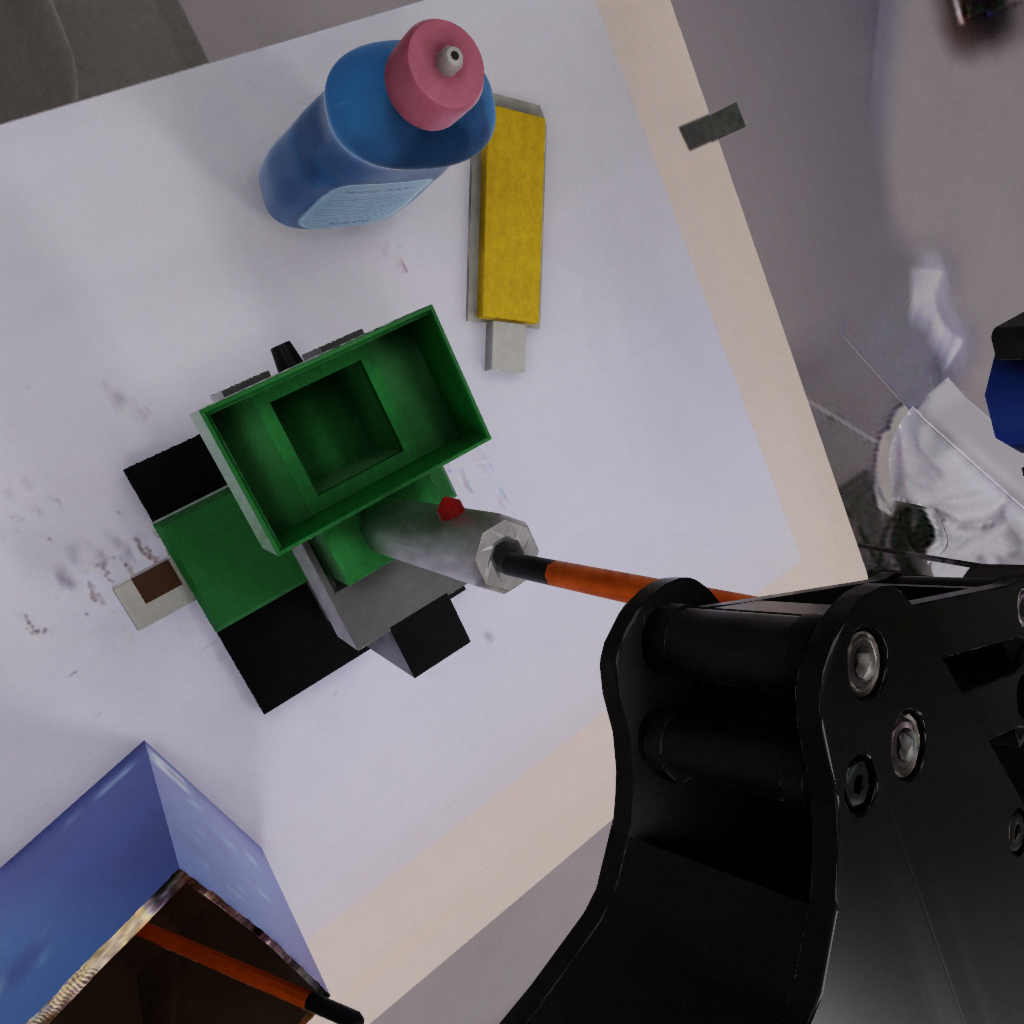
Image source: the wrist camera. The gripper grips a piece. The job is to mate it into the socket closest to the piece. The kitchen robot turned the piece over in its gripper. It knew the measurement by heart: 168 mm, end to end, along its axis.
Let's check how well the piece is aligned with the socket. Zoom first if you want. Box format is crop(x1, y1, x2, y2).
crop(450, 500, 560, 610)
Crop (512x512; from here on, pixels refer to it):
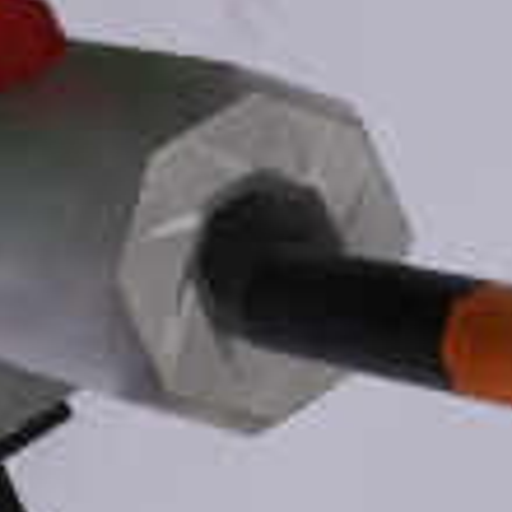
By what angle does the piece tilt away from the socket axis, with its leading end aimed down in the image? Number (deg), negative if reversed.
1
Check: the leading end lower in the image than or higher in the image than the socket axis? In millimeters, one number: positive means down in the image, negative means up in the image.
2
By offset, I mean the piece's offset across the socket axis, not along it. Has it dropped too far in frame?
Yes
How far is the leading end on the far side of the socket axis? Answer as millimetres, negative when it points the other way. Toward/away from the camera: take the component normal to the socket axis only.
-3
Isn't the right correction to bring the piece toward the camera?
No
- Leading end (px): [264, 295]
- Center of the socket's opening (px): [267, 257]
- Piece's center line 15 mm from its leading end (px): [383, 319]
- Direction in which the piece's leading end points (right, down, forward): [-0.50, -0.05, 0.87]
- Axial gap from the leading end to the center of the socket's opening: 6 mm
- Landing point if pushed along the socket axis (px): [224, 285]
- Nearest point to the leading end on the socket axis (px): [308, 267]
